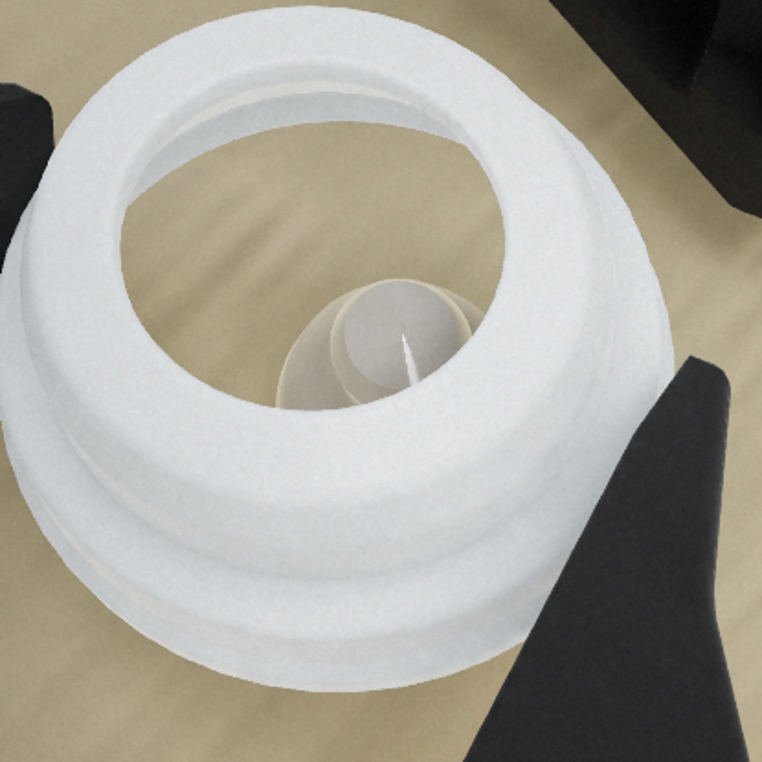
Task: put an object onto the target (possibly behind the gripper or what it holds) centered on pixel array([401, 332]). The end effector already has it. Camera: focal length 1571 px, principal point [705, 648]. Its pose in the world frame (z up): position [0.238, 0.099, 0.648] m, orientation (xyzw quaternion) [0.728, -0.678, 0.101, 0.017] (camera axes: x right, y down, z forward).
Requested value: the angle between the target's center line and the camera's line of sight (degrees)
18°
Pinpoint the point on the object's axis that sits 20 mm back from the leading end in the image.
[320, 258]
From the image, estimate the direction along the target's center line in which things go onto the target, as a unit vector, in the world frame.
[0.00, 0.00, -1.00]
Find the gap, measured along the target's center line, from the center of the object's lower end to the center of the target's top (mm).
6.6 mm
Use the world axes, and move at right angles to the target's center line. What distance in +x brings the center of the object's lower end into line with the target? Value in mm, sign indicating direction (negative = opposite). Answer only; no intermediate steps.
6.3
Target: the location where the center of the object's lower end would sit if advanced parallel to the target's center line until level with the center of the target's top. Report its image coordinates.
[353, 401]
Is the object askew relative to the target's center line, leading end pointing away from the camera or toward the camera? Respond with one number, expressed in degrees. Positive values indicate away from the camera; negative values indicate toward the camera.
-8
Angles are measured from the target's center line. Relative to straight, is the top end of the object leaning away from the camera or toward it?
It leans 8 degrees away from the camera.
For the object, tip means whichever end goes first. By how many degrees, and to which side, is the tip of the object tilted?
2° to the right
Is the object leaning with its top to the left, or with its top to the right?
Top to the left
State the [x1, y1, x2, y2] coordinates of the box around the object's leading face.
[10, 92, 670, 694]
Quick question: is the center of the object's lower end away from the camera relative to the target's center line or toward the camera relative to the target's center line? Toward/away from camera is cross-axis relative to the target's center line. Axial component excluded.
Toward
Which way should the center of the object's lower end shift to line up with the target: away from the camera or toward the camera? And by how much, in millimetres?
Away, 5.5 mm
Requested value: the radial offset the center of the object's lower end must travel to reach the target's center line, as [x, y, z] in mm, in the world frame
[6.3, -3.4, 0.0]
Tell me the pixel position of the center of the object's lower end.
[349, 379]
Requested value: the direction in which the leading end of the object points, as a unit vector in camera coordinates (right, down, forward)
[-0.12, 0.24, 0.96]
